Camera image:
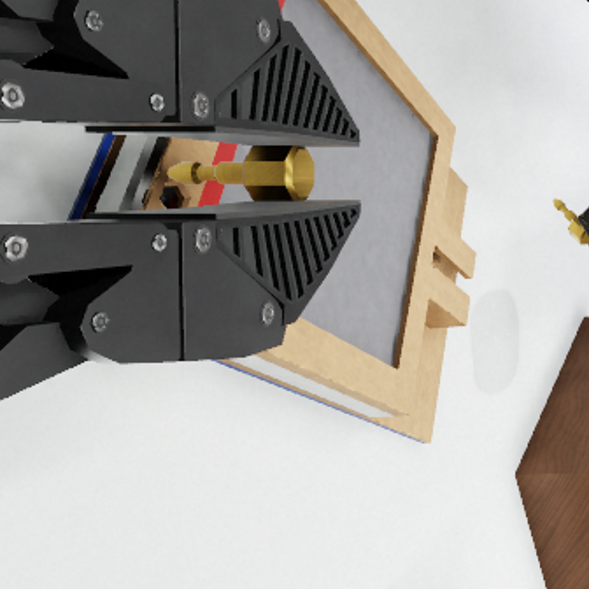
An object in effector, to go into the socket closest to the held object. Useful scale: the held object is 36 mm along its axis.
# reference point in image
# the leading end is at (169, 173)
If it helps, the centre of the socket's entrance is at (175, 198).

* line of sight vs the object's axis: 56 degrees
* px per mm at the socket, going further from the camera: 3.0
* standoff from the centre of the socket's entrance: 1.1 mm
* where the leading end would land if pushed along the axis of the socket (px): (166, 173)
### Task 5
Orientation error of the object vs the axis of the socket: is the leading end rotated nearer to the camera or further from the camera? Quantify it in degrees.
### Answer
10 degrees nearer
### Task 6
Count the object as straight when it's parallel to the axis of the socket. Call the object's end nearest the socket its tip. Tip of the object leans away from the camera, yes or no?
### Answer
No
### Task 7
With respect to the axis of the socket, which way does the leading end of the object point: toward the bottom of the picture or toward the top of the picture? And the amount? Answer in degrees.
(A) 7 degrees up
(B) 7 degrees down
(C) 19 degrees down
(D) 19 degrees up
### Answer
A
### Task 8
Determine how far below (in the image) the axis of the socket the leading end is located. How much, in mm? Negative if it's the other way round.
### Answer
-6.9
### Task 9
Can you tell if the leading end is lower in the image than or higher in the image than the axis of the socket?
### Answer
higher
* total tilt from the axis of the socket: 12 degrees
